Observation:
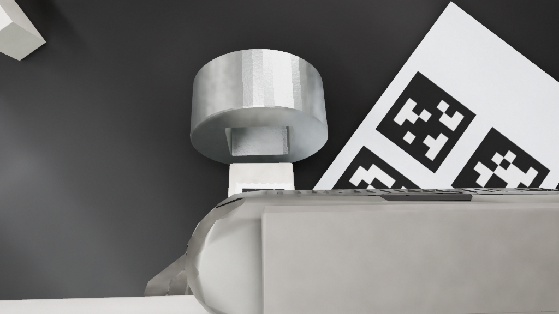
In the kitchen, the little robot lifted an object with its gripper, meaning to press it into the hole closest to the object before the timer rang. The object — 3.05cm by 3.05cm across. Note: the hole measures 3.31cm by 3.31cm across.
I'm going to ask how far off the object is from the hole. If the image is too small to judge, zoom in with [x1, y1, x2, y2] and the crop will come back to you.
[200, 80, 330, 210]
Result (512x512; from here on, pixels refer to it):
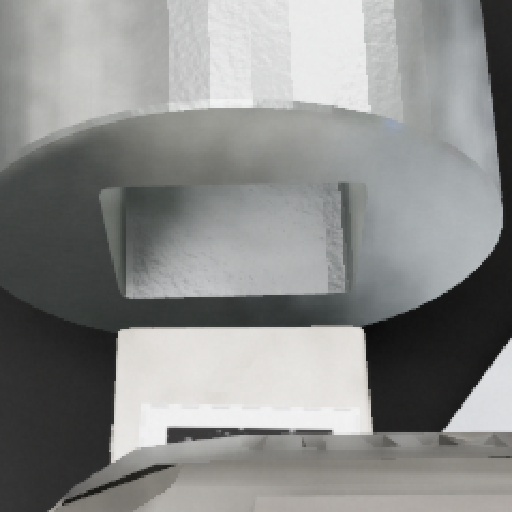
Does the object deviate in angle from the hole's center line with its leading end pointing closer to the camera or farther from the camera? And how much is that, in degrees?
14° farther
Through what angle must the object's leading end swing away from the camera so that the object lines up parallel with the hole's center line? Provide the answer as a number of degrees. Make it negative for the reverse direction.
-14
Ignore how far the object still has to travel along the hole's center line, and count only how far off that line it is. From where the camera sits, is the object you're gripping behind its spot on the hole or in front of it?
Behind
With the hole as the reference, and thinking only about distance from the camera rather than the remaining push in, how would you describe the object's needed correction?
Closer to the camera
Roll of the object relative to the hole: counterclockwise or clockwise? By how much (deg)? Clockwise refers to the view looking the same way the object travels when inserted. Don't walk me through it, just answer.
1° clockwise
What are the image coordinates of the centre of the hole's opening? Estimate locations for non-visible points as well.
[236, 244]
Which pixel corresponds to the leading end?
[241, 393]
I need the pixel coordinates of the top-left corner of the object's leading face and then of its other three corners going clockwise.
[117, 324], [364, 322], [349, 452], [131, 455]
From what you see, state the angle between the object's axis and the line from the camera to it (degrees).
56
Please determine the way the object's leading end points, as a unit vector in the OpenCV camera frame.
[-0.04, -0.79, 0.61]
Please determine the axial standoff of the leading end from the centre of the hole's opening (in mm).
19
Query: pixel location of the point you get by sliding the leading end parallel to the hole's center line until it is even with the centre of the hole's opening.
[238, 262]
